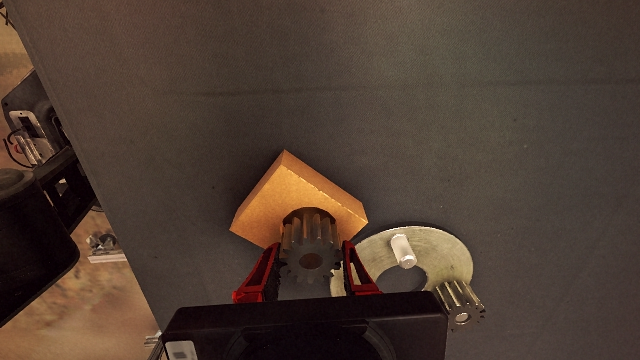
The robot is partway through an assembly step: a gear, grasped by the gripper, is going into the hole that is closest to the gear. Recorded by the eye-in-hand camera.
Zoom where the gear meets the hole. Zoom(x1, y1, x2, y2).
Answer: zoom(260, 170, 380, 290)
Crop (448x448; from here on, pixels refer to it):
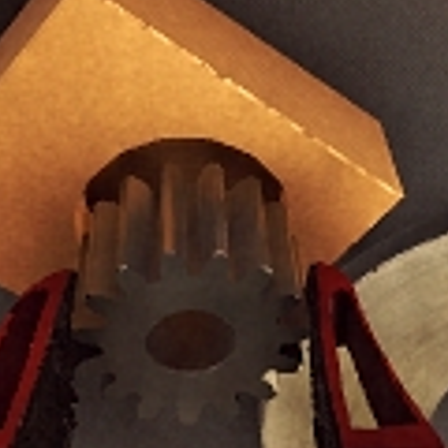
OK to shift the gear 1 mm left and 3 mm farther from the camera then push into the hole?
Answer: Not yet. That move goes the wrong way. Move the gear 1 mm left and 3 mm closer to the camera. Then slide it straight in.
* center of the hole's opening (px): (183, 227)
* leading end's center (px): (188, 246)
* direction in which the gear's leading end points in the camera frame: [-0.05, -0.49, 0.87]
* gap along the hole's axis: 2 mm
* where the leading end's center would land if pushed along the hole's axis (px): (188, 239)
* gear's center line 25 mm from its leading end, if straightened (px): (190, 339)
